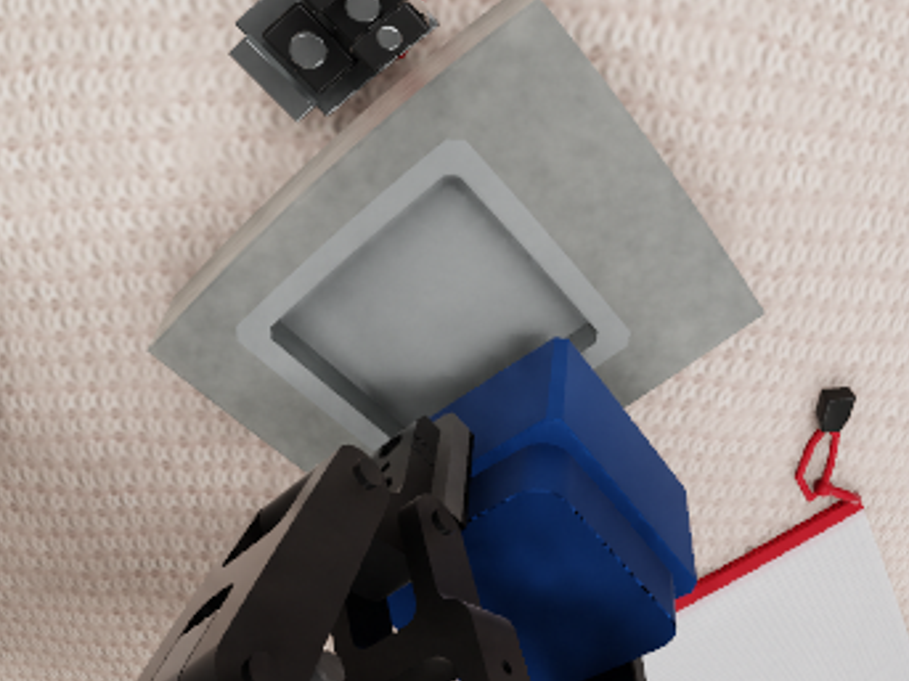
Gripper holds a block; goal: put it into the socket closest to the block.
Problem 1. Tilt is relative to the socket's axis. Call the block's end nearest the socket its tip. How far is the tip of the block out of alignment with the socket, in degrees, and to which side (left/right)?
12 degrees, right
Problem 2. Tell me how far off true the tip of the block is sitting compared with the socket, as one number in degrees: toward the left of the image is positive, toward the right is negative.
-12°
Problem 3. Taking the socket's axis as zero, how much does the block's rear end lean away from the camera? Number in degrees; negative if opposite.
-5
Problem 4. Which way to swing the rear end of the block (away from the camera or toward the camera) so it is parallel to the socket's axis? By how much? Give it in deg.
Away, 5°
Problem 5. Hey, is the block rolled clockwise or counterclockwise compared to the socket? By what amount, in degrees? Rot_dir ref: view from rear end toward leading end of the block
0°
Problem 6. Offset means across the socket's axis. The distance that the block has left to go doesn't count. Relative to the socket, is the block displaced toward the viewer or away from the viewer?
Away from the viewer
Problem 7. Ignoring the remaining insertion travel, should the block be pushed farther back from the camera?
No.
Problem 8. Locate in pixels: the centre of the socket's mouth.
x=435, y=332
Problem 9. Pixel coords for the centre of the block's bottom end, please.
x=535, y=470
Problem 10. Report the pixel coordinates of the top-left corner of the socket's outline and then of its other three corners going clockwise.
x=263, y=333, x=452, y=168, x=603, y=337, x=424, y=466
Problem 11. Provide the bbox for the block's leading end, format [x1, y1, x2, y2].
[379, 330, 690, 581]
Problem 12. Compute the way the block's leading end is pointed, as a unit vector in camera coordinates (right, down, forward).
[0.08, -0.62, 0.78]
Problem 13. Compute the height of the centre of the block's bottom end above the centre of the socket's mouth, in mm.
17 mm
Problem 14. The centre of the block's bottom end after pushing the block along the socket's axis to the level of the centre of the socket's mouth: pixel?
x=526, y=433
